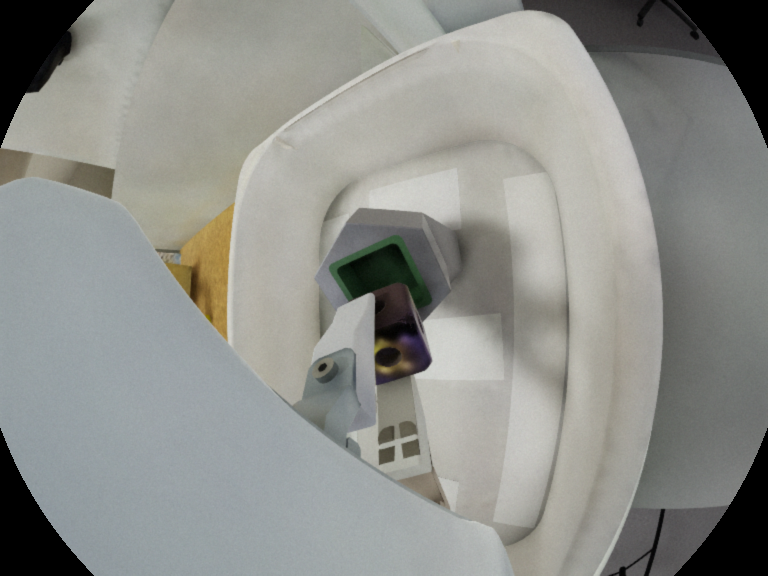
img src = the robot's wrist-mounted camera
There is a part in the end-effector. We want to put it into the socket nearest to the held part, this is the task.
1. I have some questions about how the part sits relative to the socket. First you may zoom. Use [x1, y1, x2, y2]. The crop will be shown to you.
[330, 220, 500, 390]
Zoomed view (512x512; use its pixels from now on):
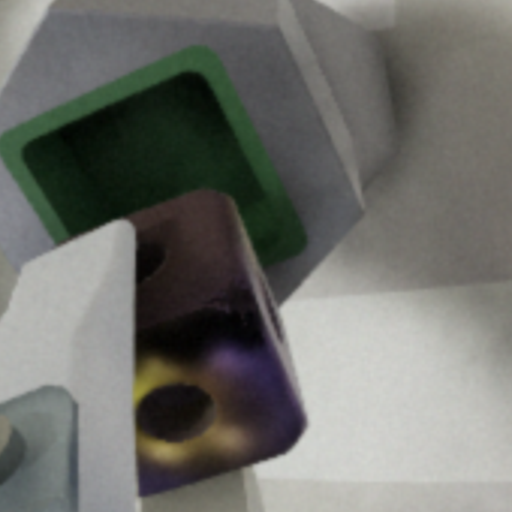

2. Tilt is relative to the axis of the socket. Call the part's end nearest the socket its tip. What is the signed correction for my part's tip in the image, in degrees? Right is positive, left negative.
9°

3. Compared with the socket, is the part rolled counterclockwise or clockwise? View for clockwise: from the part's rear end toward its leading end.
clockwise

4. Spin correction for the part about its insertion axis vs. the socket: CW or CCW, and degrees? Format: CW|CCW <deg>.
CCW 5

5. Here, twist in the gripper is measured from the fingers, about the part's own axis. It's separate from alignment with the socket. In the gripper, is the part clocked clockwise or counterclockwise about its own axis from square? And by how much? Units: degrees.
clockwise, 5°

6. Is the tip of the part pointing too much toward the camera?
No

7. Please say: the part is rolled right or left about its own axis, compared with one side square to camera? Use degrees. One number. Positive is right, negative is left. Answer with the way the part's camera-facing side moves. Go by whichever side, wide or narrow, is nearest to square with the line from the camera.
-18

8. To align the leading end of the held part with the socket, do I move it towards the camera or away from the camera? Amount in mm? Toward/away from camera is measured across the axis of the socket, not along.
towards, 12 mm

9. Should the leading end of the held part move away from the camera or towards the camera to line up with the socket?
towards

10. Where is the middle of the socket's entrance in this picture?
[152, 194]

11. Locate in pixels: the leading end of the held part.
[167, 284]

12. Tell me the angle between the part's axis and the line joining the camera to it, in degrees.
35°

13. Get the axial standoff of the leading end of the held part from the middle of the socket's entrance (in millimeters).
10 mm

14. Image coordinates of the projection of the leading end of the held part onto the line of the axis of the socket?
[144, 221]

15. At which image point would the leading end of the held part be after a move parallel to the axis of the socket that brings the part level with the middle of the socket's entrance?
[173, 254]
